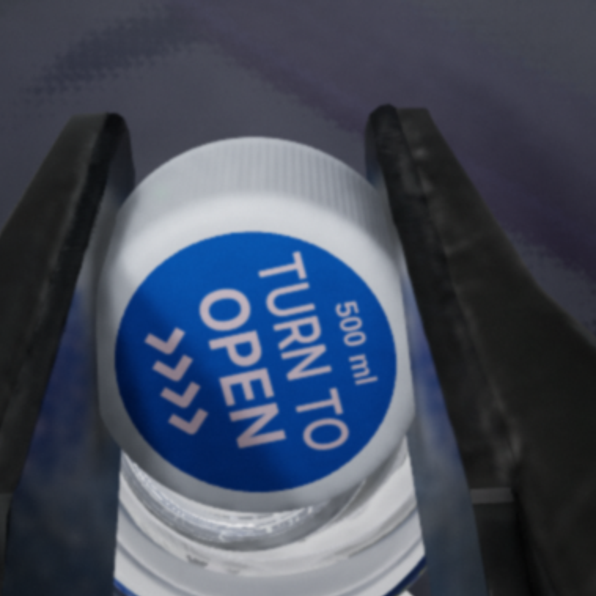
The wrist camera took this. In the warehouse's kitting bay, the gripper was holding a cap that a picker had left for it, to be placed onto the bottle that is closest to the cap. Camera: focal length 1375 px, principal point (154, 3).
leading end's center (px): (255, 287)
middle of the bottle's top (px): (232, 405)
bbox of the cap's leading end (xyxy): [98, 136, 415, 432]
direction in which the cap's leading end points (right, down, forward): [0.08, -0.20, 0.98]
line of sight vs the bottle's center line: 3°
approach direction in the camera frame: [0.11, 0.27, 0.96]

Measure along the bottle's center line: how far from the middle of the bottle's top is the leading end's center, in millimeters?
Unclear from nearly end-on: roughly 1 to 17 mm. A side view would help.
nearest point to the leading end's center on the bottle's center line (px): (226, 407)
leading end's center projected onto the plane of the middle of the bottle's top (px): (259, 294)

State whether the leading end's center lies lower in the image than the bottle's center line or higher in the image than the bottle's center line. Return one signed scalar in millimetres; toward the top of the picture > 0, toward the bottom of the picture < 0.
11.3

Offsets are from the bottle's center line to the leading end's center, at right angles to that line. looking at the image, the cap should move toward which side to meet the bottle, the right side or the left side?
the left side

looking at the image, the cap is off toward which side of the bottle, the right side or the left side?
the right side

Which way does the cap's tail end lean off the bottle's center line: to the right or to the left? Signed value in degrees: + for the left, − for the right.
-1

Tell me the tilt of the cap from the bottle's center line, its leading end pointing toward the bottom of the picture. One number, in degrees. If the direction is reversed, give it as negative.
-27

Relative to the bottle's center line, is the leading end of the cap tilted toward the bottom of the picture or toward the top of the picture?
up
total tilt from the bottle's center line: 27°
